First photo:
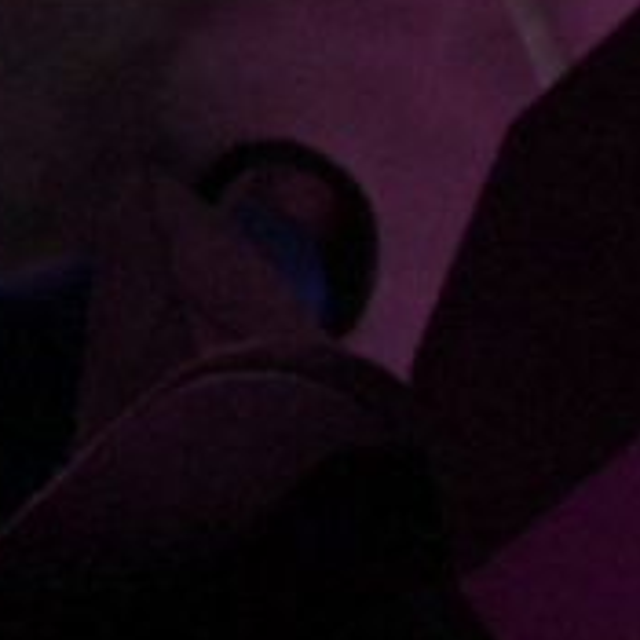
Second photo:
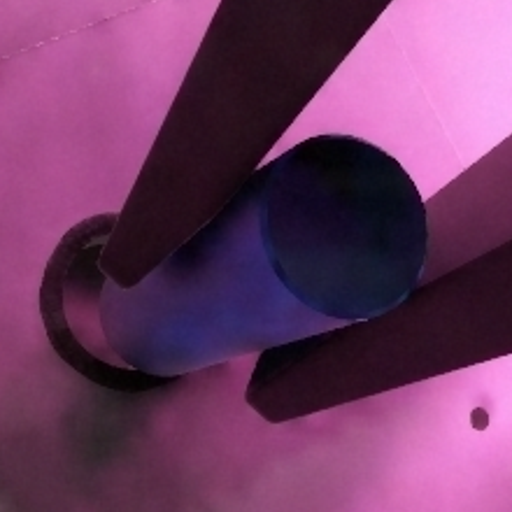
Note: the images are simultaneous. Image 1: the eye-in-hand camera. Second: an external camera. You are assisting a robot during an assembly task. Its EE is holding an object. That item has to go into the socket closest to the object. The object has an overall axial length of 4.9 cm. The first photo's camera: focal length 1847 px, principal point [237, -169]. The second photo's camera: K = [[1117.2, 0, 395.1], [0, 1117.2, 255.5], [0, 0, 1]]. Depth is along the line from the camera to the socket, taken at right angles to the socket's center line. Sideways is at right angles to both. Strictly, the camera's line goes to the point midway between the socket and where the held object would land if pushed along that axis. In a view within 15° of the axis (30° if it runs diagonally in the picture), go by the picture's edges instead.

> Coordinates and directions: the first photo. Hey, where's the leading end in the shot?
[255, 278]
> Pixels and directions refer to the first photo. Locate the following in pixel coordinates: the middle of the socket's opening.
[280, 247]
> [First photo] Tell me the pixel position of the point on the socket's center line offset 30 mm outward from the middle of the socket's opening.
[146, 312]
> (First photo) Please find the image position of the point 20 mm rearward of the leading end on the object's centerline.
[165, 316]
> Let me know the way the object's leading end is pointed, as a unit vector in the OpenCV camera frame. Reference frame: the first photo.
[0.43, 0.04, 0.90]
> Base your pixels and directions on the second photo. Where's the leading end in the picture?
[163, 310]
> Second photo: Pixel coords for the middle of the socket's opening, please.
[133, 298]
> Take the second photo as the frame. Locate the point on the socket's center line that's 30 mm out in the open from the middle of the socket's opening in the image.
[229, 248]
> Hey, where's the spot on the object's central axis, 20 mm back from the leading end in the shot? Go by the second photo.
[223, 283]
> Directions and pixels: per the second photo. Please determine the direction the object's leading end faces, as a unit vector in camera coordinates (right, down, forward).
[-0.49, 0.19, 0.85]
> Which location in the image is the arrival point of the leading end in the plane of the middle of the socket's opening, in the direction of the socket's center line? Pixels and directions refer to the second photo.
[158, 312]
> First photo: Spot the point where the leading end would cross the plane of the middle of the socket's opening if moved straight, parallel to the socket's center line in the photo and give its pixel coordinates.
[263, 274]
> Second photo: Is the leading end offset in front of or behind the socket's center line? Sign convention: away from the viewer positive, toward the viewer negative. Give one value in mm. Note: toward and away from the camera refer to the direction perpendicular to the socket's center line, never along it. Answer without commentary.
2
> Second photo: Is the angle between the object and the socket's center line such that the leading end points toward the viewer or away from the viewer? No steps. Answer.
away
